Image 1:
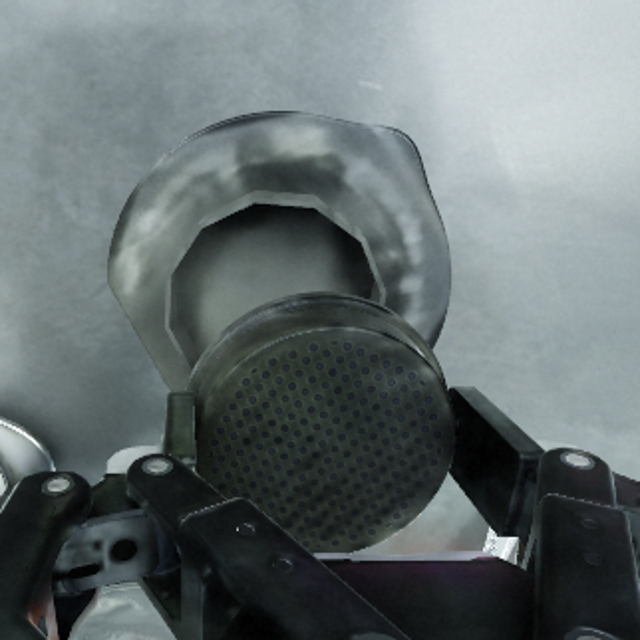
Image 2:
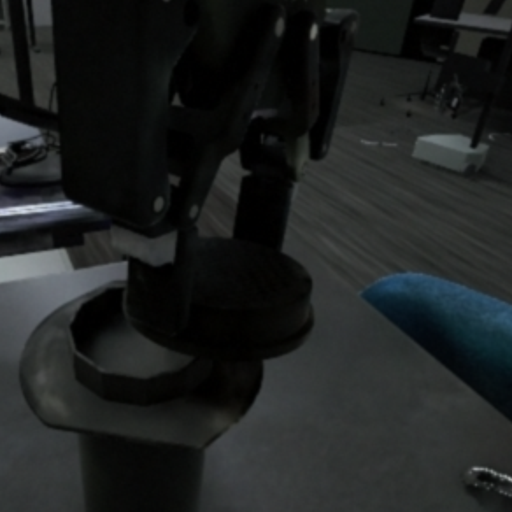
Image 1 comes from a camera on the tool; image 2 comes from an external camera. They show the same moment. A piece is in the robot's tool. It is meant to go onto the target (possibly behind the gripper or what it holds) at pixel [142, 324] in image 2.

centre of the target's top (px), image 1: [271, 311]
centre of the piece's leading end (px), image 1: [312, 420]
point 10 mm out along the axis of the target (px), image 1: [271, 322]
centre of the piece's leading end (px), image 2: [216, 308]
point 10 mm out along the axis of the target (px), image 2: [142, 305]
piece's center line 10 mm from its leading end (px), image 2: [219, 285]
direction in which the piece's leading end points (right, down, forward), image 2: [-0.07, 0.92, 0.39]
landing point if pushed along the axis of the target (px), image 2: [213, 335]
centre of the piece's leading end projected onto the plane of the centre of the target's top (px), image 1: [310, 399]
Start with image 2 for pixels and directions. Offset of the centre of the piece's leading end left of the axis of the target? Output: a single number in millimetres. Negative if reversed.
-30
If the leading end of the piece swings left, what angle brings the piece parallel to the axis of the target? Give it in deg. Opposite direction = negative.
-2.7
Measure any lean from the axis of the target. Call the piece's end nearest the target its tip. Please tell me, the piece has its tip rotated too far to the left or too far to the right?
Too far to the left.
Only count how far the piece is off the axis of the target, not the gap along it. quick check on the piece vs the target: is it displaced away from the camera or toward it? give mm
toward the camera, 5 mm
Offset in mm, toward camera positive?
5 mm
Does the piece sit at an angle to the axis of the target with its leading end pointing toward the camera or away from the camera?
toward
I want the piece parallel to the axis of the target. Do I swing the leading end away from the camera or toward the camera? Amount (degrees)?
8.0° away
